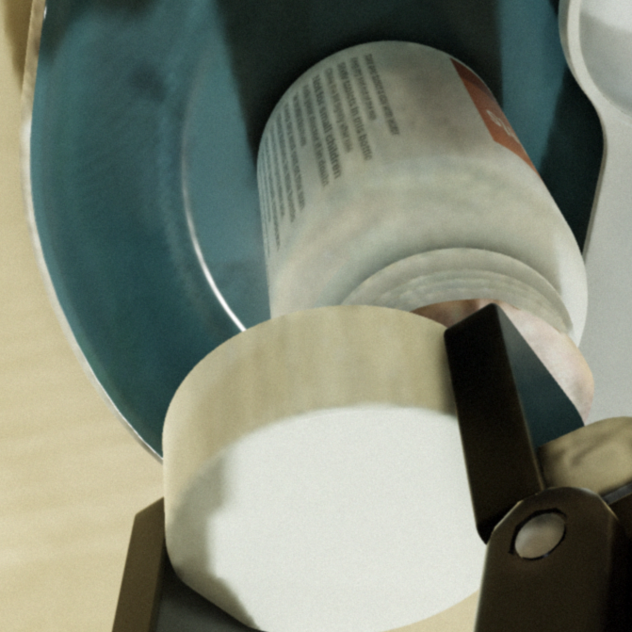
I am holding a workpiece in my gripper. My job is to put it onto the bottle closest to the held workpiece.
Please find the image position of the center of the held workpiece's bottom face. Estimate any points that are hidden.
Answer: [333, 435]

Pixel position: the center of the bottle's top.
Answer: [460, 410]

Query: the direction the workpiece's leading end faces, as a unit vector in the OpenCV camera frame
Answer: [-0.09, -0.71, 0.70]

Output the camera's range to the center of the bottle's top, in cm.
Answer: 16.1 cm

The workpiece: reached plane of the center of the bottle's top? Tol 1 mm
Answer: no

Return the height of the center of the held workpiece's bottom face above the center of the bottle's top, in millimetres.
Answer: 11.3

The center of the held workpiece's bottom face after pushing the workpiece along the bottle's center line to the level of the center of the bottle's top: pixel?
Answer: [325, 386]

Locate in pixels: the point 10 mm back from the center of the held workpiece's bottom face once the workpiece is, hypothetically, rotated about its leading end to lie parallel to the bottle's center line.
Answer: [340, 484]

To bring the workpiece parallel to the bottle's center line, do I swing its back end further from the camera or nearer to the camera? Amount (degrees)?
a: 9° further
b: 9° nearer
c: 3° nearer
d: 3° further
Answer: b

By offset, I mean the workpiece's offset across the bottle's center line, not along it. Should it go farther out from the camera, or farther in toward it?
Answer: Farther out from the camera, 9.4 mm.
